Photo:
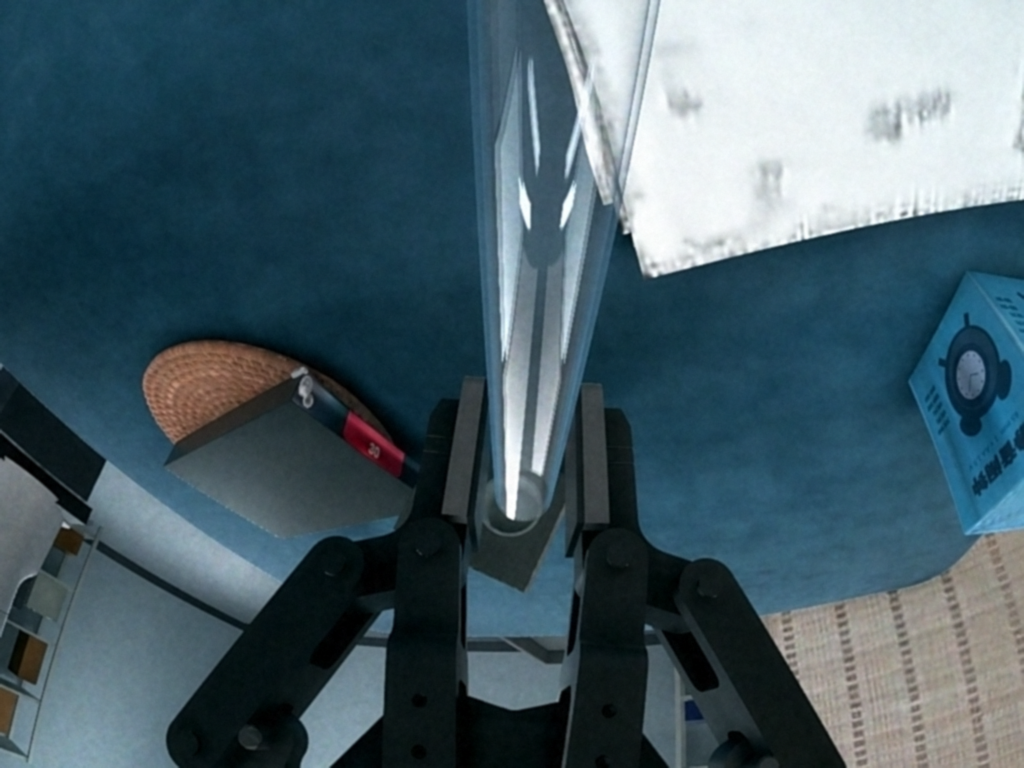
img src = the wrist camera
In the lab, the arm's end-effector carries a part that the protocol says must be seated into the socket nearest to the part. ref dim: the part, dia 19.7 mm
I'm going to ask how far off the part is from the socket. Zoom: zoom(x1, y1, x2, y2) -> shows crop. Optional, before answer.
zoom(440, 390, 630, 580)
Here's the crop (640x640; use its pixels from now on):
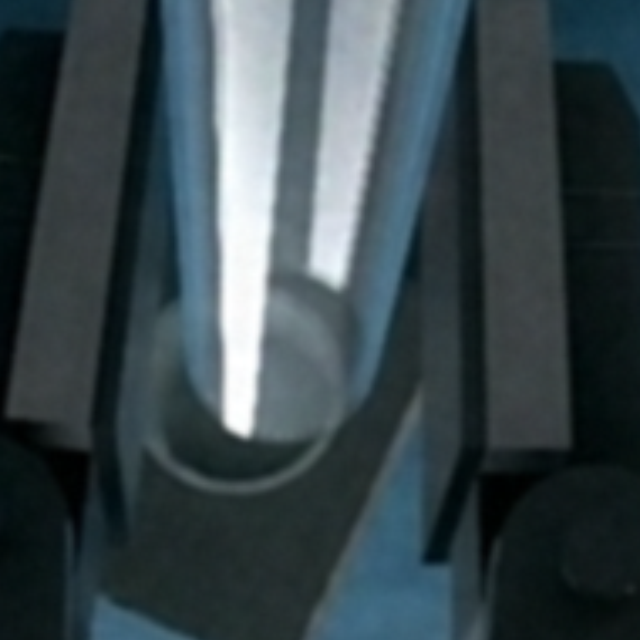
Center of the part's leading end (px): [281, 352]
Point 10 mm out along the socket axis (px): [229, 370]
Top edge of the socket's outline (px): [236, 291]
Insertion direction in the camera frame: [0.07, 0.38, 0.92]

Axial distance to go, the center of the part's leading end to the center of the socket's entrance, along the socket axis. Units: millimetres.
Unclear from nearly end-on: about 0 to 12 mm. A look from the side would settle it.
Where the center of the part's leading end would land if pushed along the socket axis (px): [285, 366]
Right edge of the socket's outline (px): [334, 384]
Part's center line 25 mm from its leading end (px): [289, 269]

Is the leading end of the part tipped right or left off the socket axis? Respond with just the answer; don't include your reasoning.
Left

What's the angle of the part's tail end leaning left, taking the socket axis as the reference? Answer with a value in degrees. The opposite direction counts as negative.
-4

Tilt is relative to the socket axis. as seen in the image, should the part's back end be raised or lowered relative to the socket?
it should be lowered.

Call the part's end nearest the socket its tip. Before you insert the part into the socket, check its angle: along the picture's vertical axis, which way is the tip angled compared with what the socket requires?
Down

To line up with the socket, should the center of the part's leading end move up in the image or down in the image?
Down
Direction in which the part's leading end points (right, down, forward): [-0.01, 0.49, 0.87]
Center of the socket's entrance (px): [236, 386]
